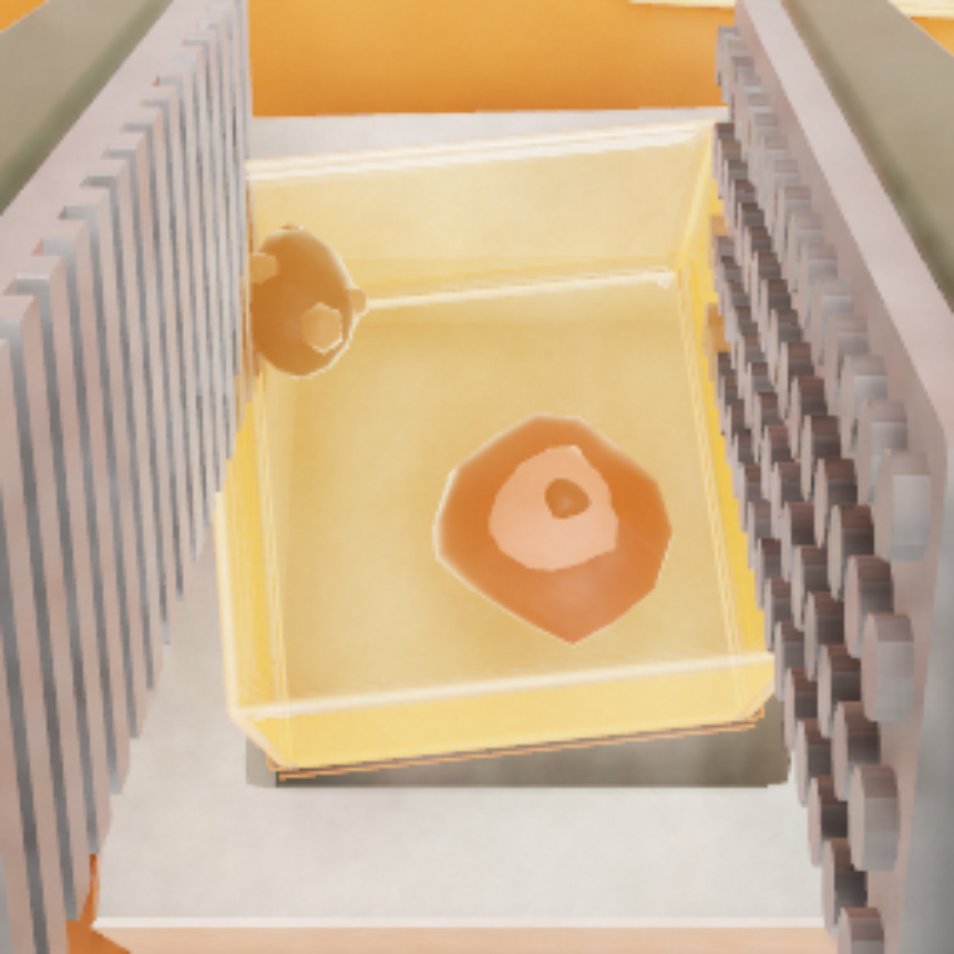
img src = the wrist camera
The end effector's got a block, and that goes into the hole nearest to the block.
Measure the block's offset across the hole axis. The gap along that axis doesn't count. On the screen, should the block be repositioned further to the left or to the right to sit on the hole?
It should be repositioned further to the right.

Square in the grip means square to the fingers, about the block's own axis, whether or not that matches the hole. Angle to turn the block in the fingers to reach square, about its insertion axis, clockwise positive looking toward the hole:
+7°

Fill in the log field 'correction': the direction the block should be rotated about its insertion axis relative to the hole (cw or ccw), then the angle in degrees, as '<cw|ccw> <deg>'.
cw 7

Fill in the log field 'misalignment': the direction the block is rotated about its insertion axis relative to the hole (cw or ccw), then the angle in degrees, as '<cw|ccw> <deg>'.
ccw 7

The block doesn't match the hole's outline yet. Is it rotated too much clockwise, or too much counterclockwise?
It's rotated too much counterclockwise.

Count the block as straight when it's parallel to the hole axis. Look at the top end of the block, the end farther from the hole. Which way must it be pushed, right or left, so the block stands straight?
Left

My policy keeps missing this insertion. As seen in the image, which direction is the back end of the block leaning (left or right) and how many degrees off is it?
Right, 4 degrees
